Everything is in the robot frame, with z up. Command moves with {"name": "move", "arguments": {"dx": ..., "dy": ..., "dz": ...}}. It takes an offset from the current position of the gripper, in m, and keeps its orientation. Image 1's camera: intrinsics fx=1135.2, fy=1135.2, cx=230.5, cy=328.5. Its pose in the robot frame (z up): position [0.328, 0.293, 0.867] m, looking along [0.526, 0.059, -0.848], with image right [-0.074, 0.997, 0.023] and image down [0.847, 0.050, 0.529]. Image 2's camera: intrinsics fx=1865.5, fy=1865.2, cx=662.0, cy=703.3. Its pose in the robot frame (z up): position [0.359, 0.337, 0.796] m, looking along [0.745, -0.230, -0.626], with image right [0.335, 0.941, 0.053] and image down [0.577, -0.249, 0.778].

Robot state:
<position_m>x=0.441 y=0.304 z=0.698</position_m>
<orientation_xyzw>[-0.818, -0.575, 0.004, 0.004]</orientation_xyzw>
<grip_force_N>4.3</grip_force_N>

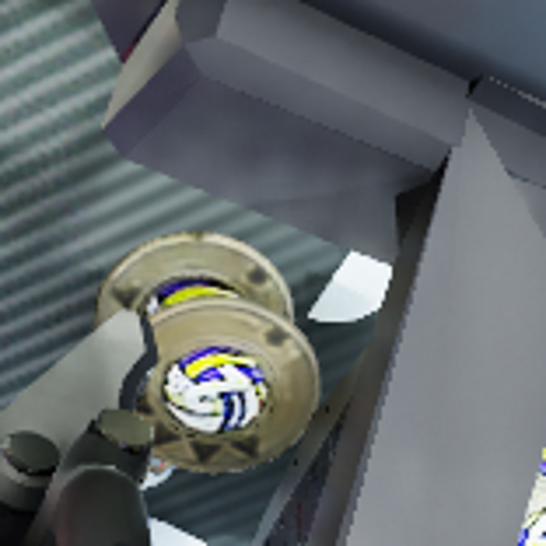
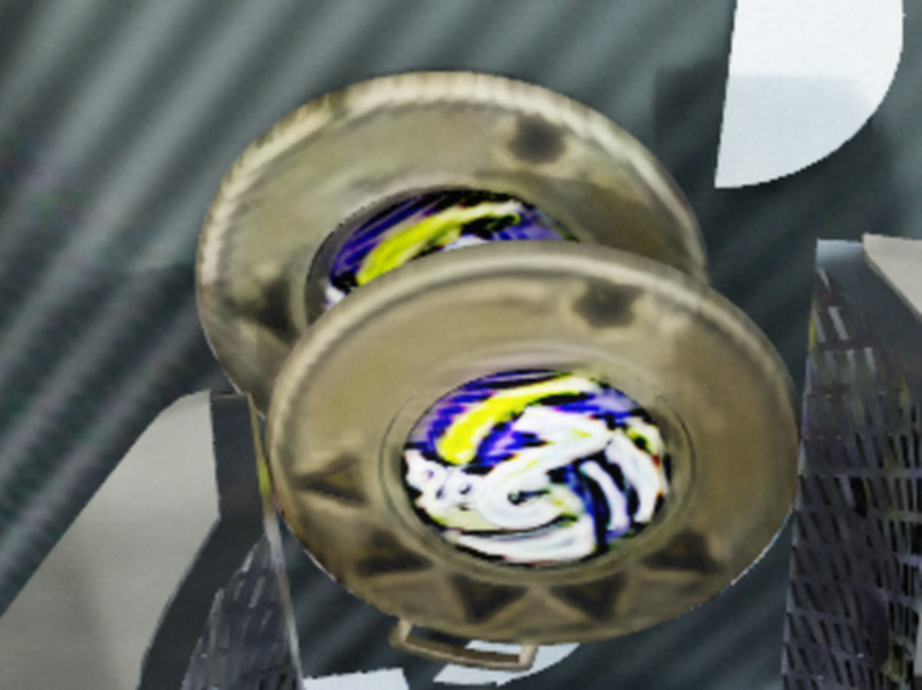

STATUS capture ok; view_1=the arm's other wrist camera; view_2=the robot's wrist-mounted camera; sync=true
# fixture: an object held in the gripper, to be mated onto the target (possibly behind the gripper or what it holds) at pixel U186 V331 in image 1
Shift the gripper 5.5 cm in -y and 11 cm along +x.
{"name": "move", "arguments": {"dx": 0.110, "dy": -0.055, "dz": 0.000}}
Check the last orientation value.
[-0.818, -0.575, 0.004, 0.004]
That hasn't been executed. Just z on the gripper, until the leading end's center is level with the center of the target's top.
{"name": "move", "arguments": {"dx": 0.000, "dy": 0.000, "dz": -0.012}}
